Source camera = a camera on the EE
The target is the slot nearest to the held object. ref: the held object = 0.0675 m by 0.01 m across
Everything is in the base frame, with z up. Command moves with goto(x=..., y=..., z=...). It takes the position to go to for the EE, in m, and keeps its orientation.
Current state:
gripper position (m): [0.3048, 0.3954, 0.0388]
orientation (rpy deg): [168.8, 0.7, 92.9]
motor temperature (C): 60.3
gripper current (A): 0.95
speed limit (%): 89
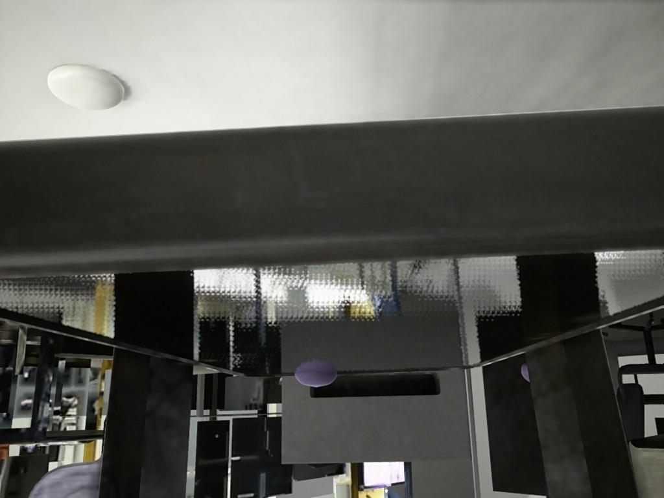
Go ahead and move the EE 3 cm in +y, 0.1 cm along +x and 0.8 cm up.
goto(x=0.3058, y=0.4254, z=0.0468)
